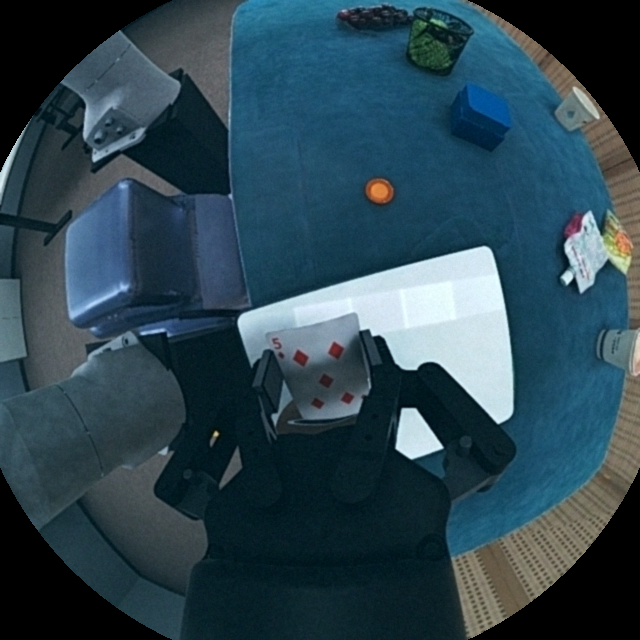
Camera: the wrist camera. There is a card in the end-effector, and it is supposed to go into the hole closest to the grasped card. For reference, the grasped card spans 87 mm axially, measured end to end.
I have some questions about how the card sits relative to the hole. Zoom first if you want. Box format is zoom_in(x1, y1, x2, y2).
zoom_in(240, 310, 420, 490)
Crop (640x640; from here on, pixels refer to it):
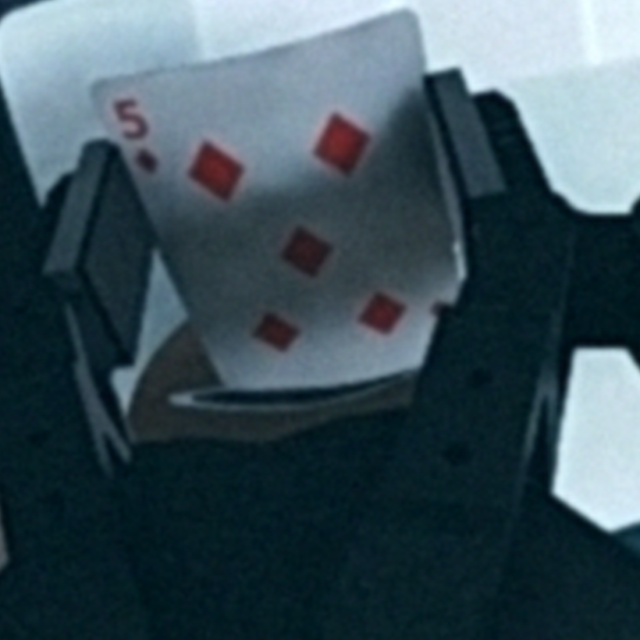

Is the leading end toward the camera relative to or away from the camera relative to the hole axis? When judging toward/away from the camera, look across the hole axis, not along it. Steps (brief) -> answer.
Leading end at x=347, y=378, hole at x=312, y=390
Gap along the axis ≈ 7.6 mm
Pushed straight in, it lands at x=353, y=399
Its miss has a component of 20.1 px toward the camera
Scale that way ≈ 3.24 px/mm
Offset = 20.1 / 3.24 = 6.2 mm
Final answer: Toward

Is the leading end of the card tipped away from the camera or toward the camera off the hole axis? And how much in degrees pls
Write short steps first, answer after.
If it were straight, the card would be seen about 41° from end-on
It's seen about 37° from end-on
Its tail end leans 41 - 37 = 4° toward the camera, so its leading end points away from the camera
Final answer: Away, 4°
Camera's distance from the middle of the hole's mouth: 20.5 cm
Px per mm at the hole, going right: 4.3
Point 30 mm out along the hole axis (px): x=282, y=302
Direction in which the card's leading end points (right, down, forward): [0.22, 0.84, 0.49]
